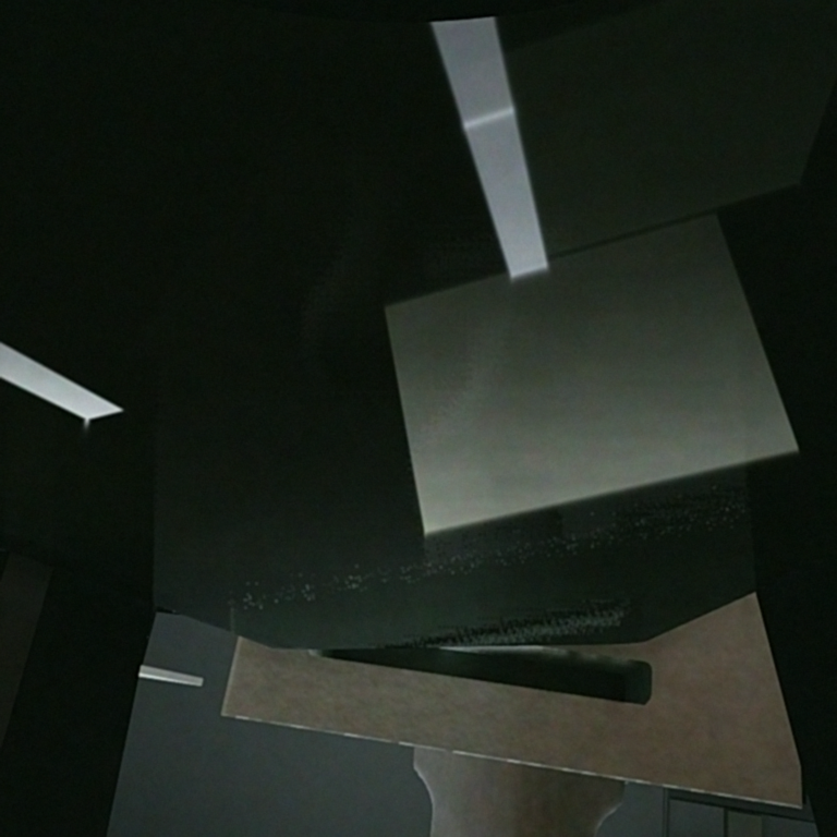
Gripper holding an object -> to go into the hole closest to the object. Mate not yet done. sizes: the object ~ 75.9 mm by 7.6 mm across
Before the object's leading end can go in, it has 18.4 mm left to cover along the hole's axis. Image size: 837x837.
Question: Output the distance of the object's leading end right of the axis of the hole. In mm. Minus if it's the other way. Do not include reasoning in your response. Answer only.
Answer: -3.7
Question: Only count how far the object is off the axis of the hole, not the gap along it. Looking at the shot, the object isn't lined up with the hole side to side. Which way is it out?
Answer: Left
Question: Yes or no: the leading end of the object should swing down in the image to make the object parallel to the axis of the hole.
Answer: Yes
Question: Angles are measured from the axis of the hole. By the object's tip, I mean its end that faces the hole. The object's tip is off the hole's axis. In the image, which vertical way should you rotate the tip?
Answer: Down
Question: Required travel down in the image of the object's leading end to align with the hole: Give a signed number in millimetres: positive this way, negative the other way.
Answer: +4.1
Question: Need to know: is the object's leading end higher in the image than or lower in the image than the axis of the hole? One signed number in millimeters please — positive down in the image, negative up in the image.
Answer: -4.1
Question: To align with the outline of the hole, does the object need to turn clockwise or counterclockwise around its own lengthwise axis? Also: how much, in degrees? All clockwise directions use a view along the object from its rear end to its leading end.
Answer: Clockwise, 9°
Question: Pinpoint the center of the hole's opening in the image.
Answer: [476, 658]
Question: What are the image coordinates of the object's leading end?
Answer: [458, 628]
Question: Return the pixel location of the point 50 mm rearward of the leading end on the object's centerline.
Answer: [452, 592]
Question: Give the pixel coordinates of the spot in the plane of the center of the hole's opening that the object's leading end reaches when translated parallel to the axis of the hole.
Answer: [459, 639]
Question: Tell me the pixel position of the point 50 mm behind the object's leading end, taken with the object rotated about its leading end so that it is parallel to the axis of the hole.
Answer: [452, 581]
